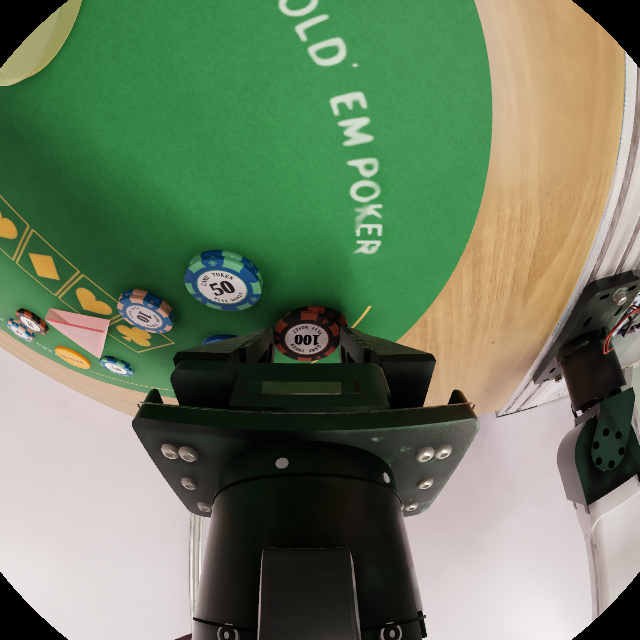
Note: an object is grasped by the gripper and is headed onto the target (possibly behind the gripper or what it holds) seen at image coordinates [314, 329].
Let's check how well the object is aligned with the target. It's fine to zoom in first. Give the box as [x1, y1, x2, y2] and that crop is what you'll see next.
[220, 260, 390, 430]
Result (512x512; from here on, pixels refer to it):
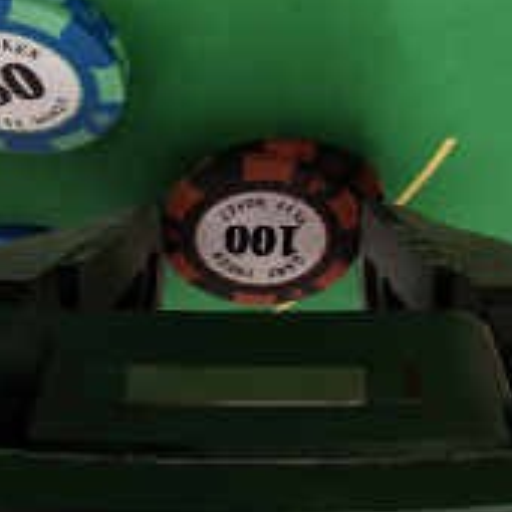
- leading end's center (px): (261, 229)
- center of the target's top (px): (285, 208)
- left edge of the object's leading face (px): (160, 227)
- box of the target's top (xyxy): [186, 149, 384, 255]
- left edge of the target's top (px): (185, 205)
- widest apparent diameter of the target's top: 198 px
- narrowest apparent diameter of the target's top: 106 px
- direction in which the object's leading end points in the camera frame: [-0.03, -0.66, 0.75]
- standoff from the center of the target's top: 5.2 mm
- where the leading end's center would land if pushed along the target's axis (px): (262, 206)
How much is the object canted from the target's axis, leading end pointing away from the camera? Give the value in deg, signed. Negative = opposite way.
15
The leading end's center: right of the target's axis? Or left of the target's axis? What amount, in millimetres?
4.7 mm left
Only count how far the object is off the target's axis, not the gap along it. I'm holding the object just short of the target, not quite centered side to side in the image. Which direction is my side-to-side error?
Leftward.
